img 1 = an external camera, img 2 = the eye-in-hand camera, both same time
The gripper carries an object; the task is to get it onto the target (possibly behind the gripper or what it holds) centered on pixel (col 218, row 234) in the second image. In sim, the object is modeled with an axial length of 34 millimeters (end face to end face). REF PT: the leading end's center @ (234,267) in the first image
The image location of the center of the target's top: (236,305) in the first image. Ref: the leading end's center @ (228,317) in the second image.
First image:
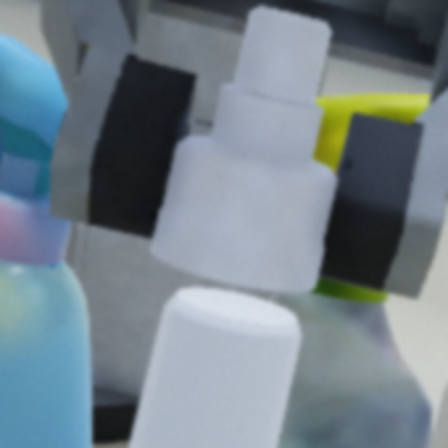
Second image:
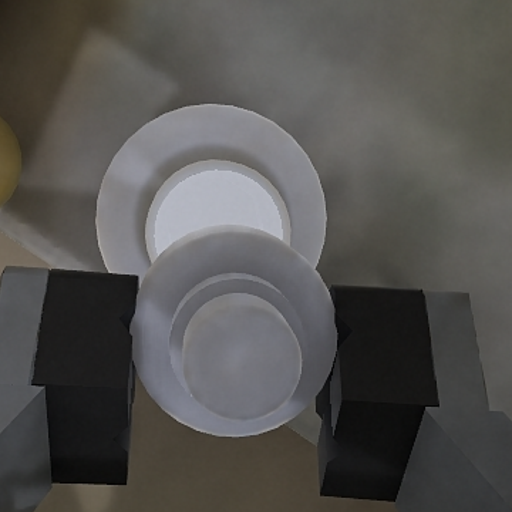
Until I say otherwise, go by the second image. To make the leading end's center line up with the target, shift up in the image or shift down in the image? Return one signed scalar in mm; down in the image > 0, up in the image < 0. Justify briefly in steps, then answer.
Leading end at (228,317), target at (218,234)
Gap along the axis ≈ 2.7 mm
Pushed straight on, it lands at (227,315)
Its miss has a component of 81.0 px down in the image
Scale that way ≈ 8.42 px/mm
Offset = 81.0 / 8.42 = 9.6 mm
So: -9.6
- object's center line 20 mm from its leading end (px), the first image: (268,119)
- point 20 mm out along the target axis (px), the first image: (273,151)
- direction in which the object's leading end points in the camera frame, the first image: [-0.24, 0.96, 0.14]
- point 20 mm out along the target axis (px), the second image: (223,243)
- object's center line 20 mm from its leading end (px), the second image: (236,342)
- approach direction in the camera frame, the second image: [0.01, -0.06, 1.00]
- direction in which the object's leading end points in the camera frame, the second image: [0.01, -0.07, 1.00]
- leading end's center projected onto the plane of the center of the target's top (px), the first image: (229,287)
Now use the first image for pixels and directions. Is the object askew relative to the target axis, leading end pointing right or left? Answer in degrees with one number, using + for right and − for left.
0
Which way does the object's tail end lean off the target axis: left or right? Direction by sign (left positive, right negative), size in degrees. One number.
0
